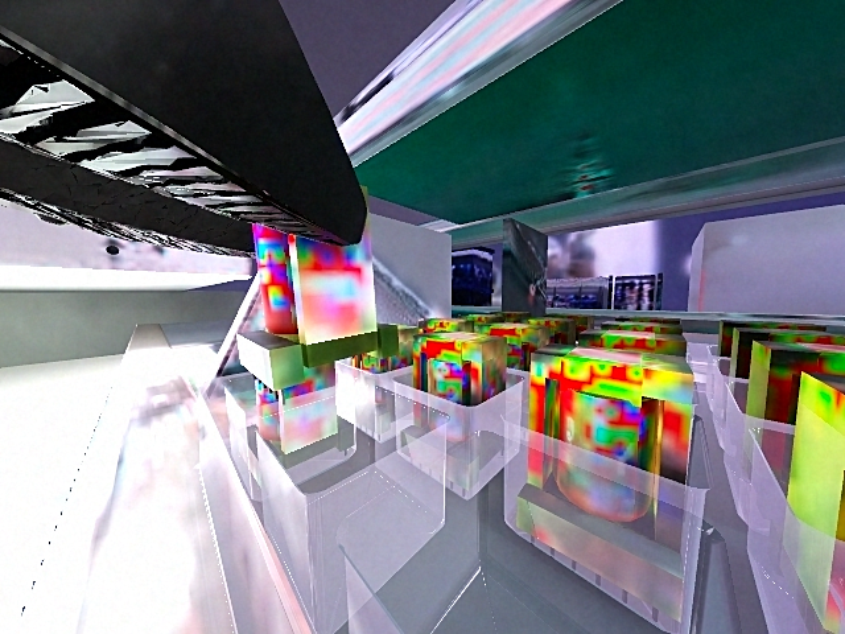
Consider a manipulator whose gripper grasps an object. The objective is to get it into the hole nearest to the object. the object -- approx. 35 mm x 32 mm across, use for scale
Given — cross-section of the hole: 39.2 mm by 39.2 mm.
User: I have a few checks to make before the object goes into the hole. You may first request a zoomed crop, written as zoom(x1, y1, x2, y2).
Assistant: zoom(90, 190, 520, 620)
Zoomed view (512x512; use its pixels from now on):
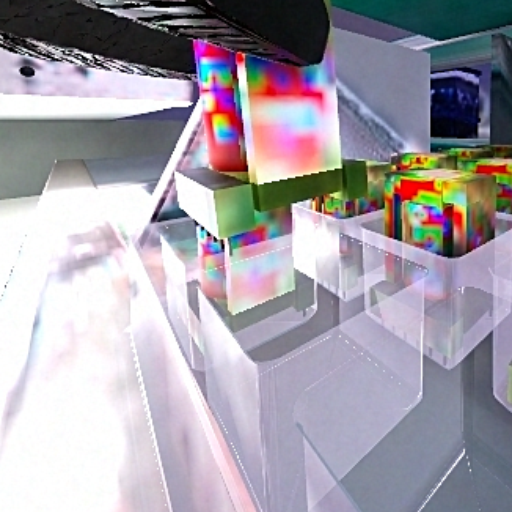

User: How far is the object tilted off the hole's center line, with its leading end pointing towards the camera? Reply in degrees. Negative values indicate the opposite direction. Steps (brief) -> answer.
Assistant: If it were straight, the object would be seen about 74° from end-on
It's seen about 72° from end-on
Its top leans 74 - 72 = 2° towards the camera, so its leading end points away from the camera
Answer: -2

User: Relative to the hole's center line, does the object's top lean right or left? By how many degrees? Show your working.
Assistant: Leading end at [277, 219]
30 mm back along its center line: [265, 101]
If it were straight, that would be at [272, 101]
The difference has a component of 6.4 px left
At about 4.37 px/mm, that's 6.4 / 4.37 = 1.5 mm
Its top leans asin(1.5 / 30) = 3° that way, so its leading end points right
Answer: 3° left

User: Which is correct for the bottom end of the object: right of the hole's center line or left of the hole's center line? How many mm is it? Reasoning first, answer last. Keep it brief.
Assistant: Leading end at [277, 219], hole at [312, 272]
Gap along the axis ≈ 10.2 mm
Pushed straight in, it lands at [278, 258]
Its miss has a component of 32.9 px left
Scale that way ≈ 4.31 px/mm
Offset = 32.9 / 4.31 = 7.6 mm
Answer: 7.6 mm left

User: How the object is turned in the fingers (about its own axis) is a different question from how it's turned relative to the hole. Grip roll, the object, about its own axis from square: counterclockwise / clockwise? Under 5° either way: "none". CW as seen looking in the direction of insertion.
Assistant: none

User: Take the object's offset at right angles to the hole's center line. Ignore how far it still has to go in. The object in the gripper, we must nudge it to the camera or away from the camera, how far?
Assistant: To the camera, 11.2 mm.

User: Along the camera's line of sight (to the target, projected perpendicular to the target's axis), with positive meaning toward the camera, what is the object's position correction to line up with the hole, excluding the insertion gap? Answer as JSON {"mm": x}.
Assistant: {"mm": 11.2}

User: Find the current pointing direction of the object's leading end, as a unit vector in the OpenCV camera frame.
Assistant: [0.04, 0.99, 0.13]
